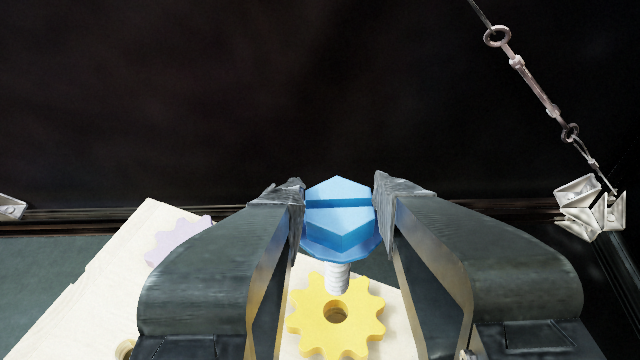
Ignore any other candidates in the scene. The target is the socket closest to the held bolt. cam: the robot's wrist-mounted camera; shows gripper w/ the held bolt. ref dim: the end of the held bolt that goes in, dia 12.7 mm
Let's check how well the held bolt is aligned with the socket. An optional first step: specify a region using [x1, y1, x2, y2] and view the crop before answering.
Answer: [250, 180, 430, 360]
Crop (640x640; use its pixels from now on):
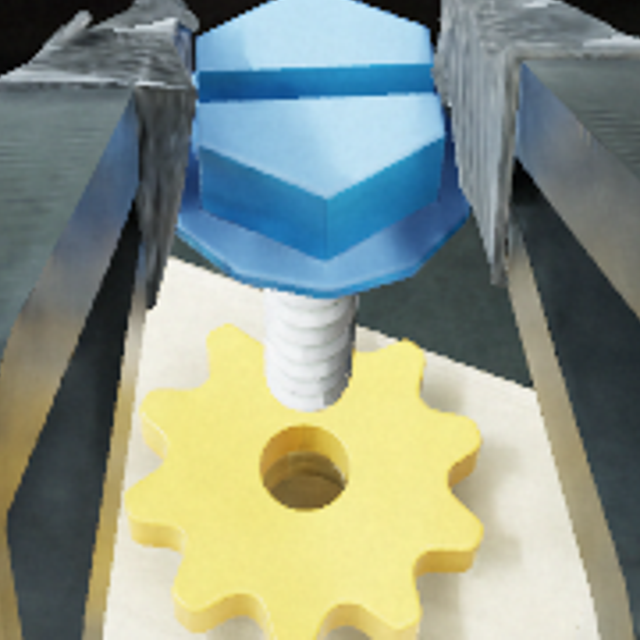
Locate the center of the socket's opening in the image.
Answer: [304, 466]
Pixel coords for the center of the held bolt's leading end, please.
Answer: [309, 372]
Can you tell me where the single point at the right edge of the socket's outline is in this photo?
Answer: [350, 469]
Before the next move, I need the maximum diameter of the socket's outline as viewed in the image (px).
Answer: 91 px
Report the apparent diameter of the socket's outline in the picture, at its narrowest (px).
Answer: 86 px
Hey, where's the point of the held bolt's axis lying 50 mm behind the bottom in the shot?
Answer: [316, 136]
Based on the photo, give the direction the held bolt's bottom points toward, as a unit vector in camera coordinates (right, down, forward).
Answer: [0.02, 0.67, 0.74]
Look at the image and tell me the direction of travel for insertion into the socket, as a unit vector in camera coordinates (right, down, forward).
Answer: [0.01, 0.66, 0.75]
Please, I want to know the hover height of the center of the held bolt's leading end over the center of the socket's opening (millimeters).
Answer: 37.4 mm
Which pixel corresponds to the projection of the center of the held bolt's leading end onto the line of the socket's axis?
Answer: [310, 343]
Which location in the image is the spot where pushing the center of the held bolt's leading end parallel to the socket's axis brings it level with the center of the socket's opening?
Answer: [303, 493]
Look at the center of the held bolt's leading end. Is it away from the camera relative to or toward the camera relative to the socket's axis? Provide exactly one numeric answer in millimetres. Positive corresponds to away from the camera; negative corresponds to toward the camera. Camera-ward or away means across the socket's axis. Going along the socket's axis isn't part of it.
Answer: -4.2
